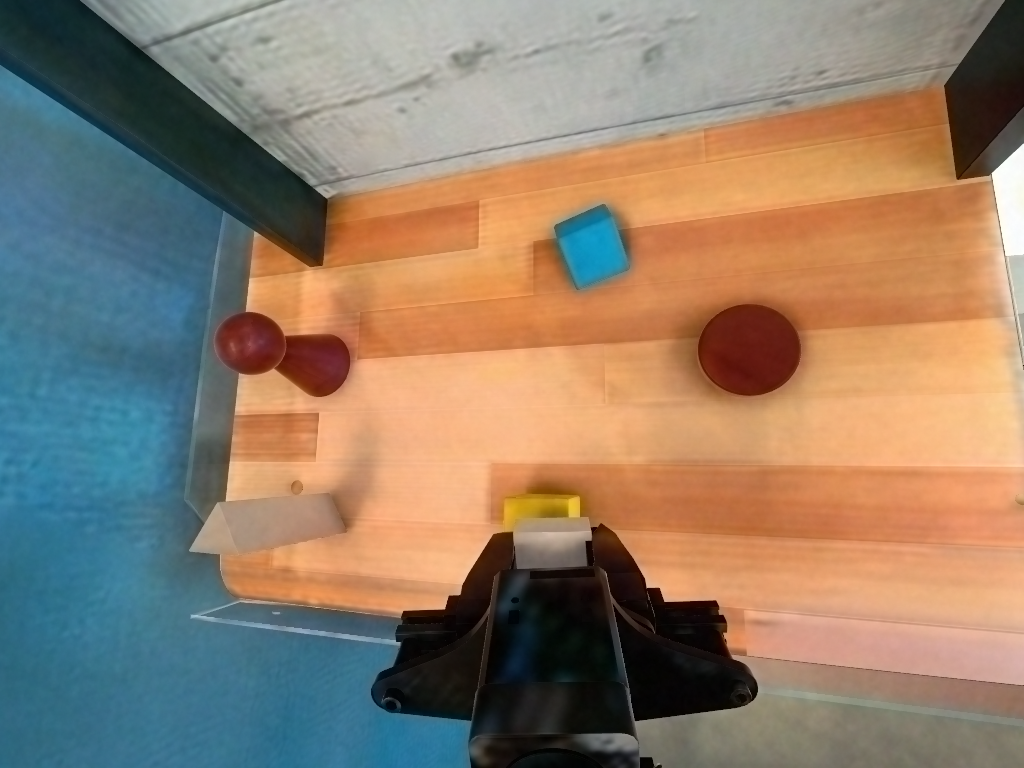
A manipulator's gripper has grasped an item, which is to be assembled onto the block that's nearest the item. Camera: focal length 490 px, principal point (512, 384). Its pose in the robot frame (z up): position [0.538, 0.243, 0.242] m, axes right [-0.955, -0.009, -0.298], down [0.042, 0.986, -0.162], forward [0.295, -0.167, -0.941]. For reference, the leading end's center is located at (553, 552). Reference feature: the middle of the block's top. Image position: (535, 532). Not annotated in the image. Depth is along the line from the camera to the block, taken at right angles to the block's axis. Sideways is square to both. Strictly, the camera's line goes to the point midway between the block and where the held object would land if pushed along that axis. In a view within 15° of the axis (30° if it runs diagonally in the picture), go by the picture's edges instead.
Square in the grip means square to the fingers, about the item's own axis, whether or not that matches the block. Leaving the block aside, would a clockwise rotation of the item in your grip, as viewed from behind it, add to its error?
Yes
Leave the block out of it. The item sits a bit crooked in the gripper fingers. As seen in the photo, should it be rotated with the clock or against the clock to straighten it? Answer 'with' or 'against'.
against
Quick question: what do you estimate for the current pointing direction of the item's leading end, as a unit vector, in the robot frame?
[0.22, -0.27, -0.94]
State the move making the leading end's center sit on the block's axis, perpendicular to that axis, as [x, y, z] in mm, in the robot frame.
[10.6, -5.8, 0.0]
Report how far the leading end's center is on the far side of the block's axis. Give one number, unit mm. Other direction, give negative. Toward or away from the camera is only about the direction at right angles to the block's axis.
-6.0
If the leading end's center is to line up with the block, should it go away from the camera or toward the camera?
away
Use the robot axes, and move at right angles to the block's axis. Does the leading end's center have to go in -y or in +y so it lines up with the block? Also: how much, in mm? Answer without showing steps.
-y, 5.8 mm
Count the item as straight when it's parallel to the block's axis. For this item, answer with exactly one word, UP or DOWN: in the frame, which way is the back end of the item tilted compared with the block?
DOWN
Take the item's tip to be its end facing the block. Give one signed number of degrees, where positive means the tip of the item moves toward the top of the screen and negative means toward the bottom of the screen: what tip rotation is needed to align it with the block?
-20
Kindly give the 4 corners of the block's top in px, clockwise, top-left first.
(502, 496), (568, 498), (569, 571), (502, 566)
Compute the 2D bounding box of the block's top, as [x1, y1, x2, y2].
[502, 496, 569, 571]
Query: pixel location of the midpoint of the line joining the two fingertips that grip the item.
(553, 550)
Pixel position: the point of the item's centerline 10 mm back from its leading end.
(553, 564)
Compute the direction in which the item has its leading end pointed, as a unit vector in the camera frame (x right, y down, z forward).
[0.07, -0.10, 0.99]
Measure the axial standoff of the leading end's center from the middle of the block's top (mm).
12.0 mm
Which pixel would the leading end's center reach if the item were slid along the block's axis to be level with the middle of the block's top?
(559, 547)
